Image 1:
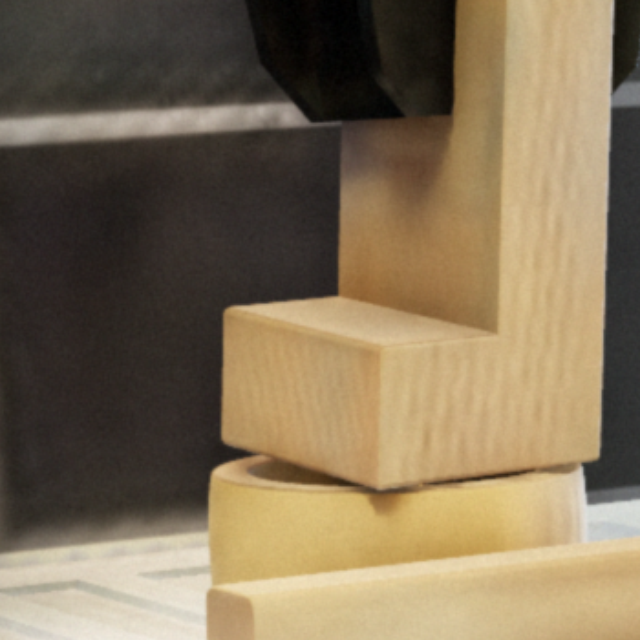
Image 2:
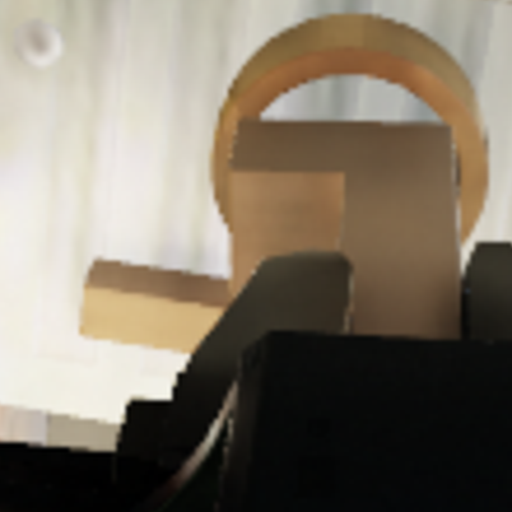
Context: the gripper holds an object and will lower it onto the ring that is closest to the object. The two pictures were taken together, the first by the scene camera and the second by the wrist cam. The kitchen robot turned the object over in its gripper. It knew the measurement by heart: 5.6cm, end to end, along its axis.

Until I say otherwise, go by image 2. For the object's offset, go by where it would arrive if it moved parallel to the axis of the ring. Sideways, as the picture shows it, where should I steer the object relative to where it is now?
Further right
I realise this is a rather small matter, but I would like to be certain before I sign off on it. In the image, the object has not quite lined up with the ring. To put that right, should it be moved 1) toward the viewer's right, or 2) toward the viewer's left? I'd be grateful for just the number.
1
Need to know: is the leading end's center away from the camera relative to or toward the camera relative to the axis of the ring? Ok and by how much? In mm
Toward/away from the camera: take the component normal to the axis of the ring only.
Away, 3.4 mm
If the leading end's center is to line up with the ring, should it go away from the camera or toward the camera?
Toward
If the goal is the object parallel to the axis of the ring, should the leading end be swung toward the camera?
No
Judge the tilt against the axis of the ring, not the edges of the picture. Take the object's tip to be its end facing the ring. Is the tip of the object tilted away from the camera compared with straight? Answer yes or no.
no
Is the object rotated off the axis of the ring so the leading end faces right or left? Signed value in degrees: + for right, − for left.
0
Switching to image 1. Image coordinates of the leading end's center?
[409, 453]
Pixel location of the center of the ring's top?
[396, 469]
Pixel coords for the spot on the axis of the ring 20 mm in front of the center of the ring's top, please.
[391, 283]
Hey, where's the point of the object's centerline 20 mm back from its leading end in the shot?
[413, 266]
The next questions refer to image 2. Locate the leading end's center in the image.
[343, 205]
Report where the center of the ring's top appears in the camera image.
[349, 177]
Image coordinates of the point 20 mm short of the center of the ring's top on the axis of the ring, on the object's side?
[346, 243]
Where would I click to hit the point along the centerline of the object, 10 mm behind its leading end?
[341, 244]
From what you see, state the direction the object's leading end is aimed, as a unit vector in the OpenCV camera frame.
[0.04, -0.34, 0.94]
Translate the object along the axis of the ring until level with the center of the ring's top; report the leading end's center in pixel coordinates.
[343, 199]
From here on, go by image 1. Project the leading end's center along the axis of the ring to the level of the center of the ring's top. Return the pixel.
[410, 473]
